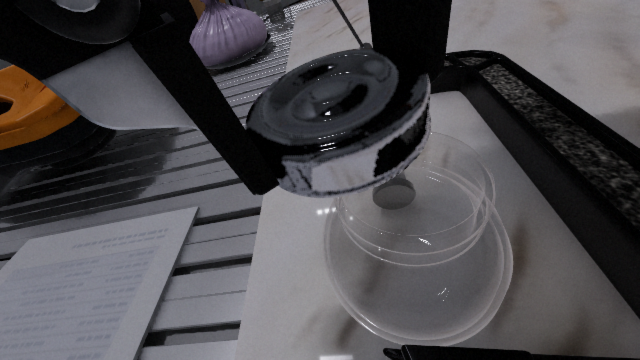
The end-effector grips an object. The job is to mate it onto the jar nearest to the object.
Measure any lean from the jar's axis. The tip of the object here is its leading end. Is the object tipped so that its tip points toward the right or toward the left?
Its tip points toward the right.
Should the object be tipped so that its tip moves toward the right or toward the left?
Its tip should move toward the left.
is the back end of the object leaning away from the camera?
no
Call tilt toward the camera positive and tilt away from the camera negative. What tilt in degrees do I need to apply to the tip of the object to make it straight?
+2.7°
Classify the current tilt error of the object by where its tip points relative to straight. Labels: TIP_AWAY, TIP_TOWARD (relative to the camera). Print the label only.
TIP_AWAY
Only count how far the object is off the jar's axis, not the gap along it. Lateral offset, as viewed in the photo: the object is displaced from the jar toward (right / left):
Left
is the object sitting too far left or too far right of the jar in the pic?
too far left
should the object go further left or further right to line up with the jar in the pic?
further right
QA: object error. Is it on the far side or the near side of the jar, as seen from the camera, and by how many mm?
Far side, 8.3 mm
